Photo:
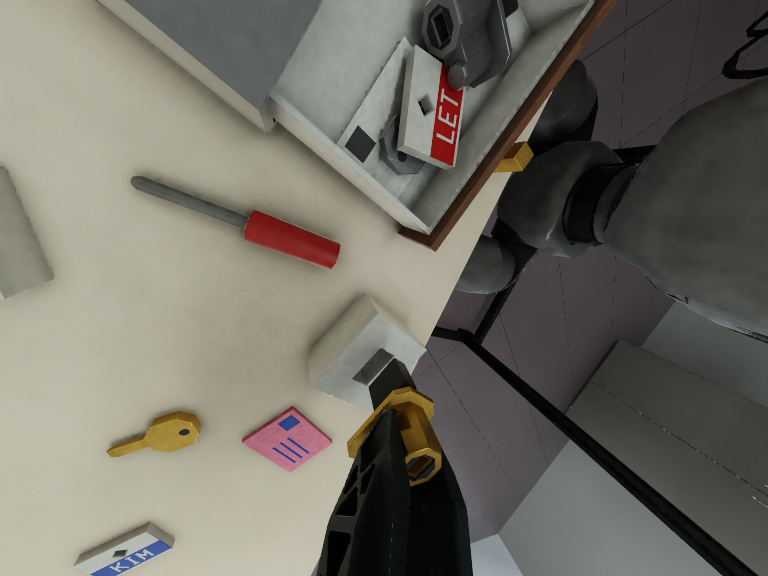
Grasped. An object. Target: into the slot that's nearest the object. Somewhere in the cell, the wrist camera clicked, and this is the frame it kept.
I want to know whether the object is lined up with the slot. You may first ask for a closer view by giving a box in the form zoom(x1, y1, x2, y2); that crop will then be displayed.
zoom(260, 230, 500, 470)
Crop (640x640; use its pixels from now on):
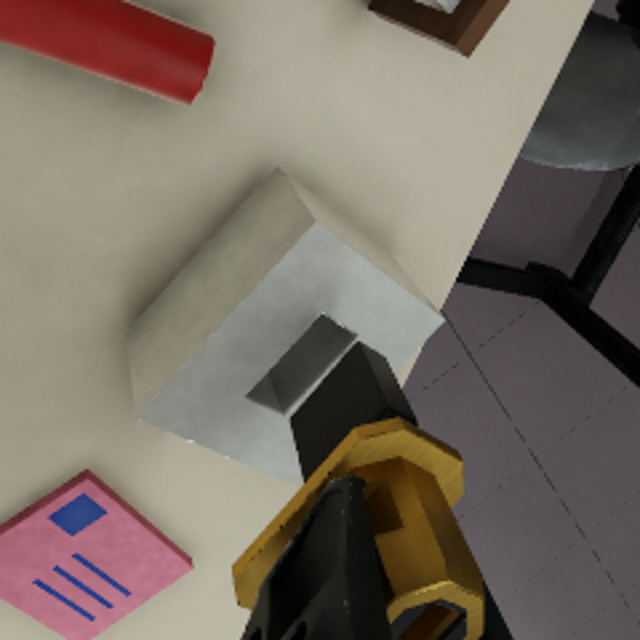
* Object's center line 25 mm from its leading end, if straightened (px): (381, 473)
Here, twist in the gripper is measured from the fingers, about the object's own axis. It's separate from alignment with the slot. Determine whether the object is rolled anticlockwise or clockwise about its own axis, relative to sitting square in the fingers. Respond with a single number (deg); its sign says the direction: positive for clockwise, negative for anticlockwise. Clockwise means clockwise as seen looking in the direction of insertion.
-1.4
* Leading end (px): (336, 387)
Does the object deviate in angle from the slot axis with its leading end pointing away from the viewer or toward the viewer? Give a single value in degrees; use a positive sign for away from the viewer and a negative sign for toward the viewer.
6.7
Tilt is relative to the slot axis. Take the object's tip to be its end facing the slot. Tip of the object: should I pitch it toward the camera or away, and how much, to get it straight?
Toward, 6.7°
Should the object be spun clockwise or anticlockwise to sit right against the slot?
clockwise
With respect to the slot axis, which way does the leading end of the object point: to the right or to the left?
Right
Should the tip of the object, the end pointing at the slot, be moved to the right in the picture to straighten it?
No
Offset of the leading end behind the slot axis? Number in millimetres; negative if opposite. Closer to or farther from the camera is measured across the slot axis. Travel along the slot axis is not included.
-7.3
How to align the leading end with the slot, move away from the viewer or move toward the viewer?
Away
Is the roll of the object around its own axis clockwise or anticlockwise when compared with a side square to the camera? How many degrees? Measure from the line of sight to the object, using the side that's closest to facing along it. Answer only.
33.5° anticlockwise
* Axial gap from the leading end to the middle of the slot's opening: 18.7 mm
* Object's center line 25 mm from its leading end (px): (366, 470)
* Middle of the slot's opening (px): (302, 365)
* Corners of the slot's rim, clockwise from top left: (323, 312), (357, 335), (283, 415), (246, 396)
